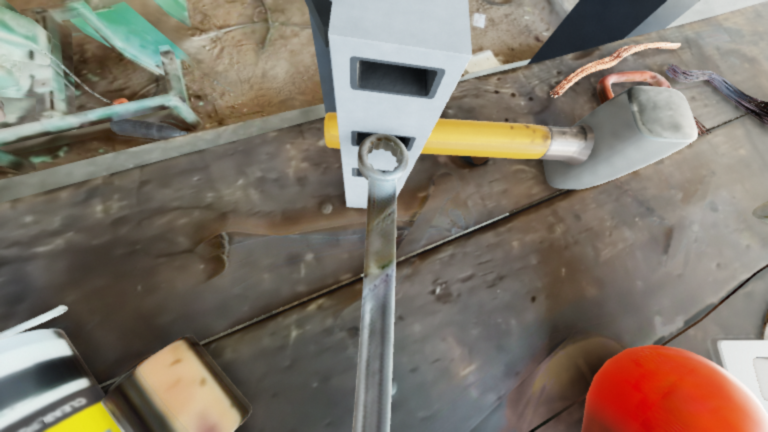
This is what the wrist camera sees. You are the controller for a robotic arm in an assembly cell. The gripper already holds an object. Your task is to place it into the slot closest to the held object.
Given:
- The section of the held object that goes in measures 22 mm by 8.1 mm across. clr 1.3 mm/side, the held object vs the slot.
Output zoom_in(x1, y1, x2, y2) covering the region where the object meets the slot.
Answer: zoom_in(260, 110, 490, 340)
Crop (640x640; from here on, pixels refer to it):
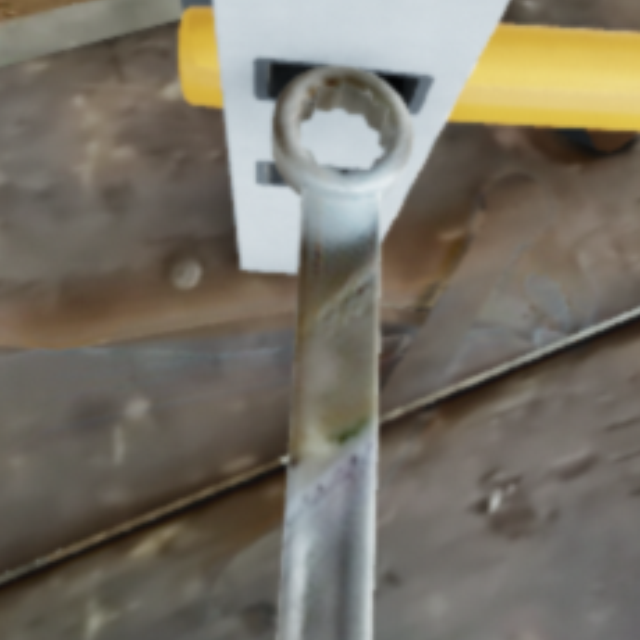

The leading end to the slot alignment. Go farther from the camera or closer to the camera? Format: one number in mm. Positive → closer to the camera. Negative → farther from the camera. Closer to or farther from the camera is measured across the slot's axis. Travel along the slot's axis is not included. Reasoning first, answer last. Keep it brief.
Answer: Leading end at (342, 77), slot at (341, 88)
Gap along the axis ≈ 0.3 mm
Pushed straight in, it lands at (342, 76)
Its miss has a component of 12.0 px closer to the camera
Scale that way ≈ 3.42 px/mm
Offset = 12.0 / 3.42 = 3.5 mm
So: -3.5

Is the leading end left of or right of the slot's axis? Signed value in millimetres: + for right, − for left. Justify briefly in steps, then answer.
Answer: Leading end at (342, 77), slot at (341, 88)
Gap along the axis ≈ 0.3 mm
Pushed straight in, it lands at (342, 76)
Its miss has a component of 0.6 px right
Scale that way ≈ 6.04 px/mm
Offset = 0.6 / 6.04 = 0.1 mm
So: +0.1

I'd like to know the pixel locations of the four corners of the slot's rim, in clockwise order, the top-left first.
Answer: (268, 61), (420, 77), (406, 112), (267, 98)

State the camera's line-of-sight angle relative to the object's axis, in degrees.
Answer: 56°

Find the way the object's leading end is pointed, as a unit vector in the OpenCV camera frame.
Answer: [0.05, -0.96, 0.28]

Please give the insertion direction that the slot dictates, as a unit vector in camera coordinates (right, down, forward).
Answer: [0.04, -0.97, 0.26]

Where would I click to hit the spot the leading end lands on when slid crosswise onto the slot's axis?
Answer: (341, 89)
